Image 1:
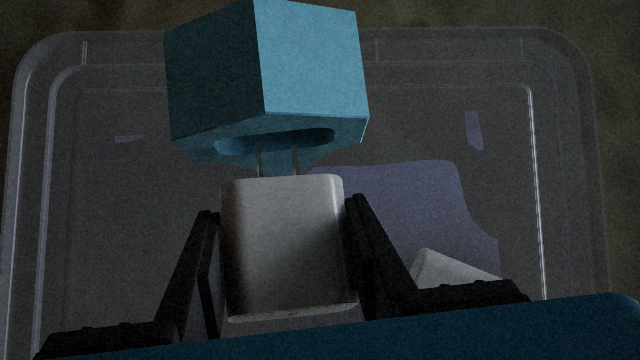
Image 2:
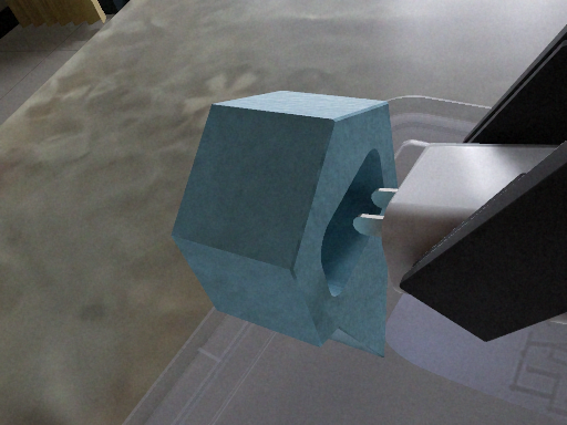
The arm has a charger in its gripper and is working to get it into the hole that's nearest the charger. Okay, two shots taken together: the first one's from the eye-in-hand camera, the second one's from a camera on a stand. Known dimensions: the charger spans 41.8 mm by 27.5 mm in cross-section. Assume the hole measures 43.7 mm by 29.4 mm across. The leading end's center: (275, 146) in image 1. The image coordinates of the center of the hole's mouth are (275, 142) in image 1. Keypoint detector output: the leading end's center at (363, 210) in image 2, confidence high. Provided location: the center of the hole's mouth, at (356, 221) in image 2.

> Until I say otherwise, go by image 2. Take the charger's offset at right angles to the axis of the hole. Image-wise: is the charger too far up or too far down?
Too far up
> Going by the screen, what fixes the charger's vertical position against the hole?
Bring it lower
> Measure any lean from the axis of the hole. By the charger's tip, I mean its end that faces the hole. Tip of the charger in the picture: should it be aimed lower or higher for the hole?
higher
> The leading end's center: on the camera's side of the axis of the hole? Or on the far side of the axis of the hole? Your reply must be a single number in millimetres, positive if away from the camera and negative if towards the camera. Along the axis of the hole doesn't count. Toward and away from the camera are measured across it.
-4.2
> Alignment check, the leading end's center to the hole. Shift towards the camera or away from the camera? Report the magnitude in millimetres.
away, 4.2 mm
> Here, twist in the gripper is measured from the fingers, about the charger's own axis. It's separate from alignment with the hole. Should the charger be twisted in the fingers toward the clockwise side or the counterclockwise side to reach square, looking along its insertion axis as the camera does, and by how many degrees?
the counterclockwise side, 8 degrees
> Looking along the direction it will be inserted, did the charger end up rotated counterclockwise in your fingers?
No
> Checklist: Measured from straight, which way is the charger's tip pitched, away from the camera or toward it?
The tip is pitched 7° away from the camera.
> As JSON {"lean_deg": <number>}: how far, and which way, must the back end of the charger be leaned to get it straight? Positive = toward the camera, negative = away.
{"lean_deg": -7}
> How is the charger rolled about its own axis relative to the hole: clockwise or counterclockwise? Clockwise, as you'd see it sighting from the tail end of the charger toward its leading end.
clockwise
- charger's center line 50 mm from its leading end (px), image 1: (289, 287)
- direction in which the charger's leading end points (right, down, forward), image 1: [-0.12, -0.94, 0.31]
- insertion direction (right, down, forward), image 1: [-0.12, -0.98, 0.16]
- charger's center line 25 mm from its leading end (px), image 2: (449, 218)
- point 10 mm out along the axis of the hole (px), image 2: (388, 228)
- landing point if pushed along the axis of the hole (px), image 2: (353, 208)
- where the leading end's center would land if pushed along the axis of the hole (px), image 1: (274, 138)
